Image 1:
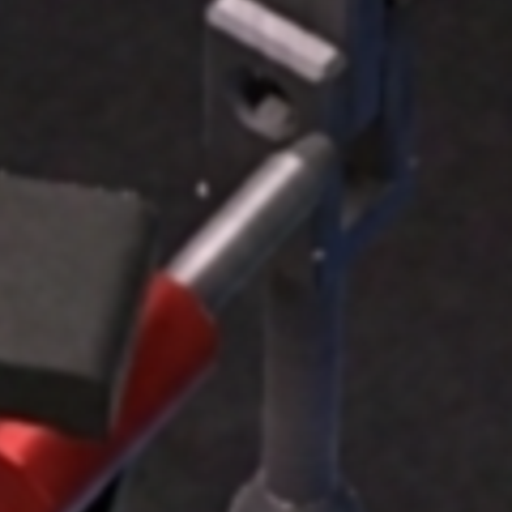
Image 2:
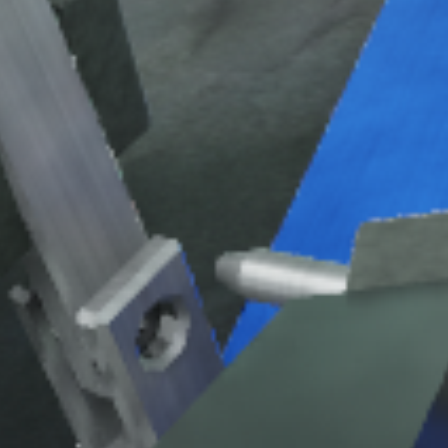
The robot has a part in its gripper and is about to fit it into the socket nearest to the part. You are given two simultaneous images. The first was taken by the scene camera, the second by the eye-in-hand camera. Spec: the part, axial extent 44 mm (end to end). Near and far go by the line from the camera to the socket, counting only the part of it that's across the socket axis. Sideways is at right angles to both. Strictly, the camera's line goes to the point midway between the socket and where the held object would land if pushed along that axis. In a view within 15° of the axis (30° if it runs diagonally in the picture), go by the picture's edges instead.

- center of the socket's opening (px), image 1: [261, 101]
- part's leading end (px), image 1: [325, 146]
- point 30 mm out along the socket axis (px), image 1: [20, 337]
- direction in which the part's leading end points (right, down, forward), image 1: [0.61, -0.61, 0.51]
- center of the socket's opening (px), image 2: [162, 331]
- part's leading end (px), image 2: [221, 267]
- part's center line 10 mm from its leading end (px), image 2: [303, 284]
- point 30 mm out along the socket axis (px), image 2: [423, 423]
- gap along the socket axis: 2.0 mm
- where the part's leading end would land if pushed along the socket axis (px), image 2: [207, 263]
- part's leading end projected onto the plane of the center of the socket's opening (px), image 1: [340, 130]
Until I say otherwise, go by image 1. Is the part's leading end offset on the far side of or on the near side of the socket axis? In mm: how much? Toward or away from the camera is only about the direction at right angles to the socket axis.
near side, 5.2 mm
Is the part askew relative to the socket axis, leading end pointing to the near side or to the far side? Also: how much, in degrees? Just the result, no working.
far side, 4 degrees
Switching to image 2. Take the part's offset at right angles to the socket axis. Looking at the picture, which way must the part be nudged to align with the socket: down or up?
Down
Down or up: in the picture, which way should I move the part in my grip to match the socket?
down
